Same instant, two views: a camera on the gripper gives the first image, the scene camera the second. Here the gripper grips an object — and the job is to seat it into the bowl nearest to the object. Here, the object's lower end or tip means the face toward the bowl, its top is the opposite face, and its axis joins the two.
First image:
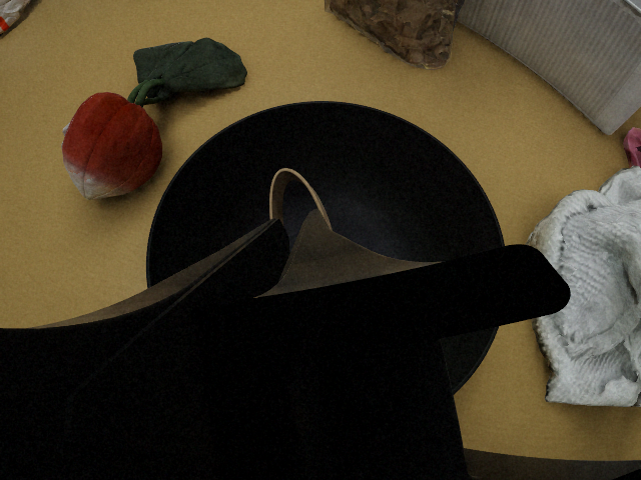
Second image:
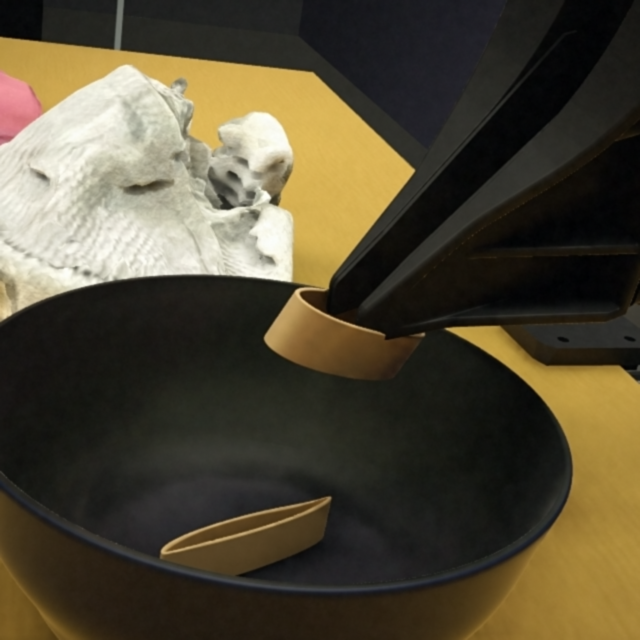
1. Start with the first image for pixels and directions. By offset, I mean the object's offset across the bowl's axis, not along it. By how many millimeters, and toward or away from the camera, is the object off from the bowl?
11 mm toward the camera.

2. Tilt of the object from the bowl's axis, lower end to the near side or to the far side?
far side

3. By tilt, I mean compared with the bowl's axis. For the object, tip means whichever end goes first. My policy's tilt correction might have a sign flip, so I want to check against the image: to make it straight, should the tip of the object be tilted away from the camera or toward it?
The tip should be tilted toward the camera.
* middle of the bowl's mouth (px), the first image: (332,235)
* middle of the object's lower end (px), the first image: (309,244)
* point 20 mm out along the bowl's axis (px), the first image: (335,214)
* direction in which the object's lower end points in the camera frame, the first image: [0.13, 0.02, 0.99]
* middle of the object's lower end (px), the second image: (330,357)
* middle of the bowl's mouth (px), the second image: (273,392)
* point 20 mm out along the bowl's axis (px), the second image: (283,328)
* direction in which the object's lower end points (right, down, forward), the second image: [-0.54, 0.78, 0.31]
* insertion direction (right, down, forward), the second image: [-0.16, 0.90, 0.40]
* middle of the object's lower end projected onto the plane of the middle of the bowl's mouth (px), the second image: (321,405)
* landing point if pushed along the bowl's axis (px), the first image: (309,258)
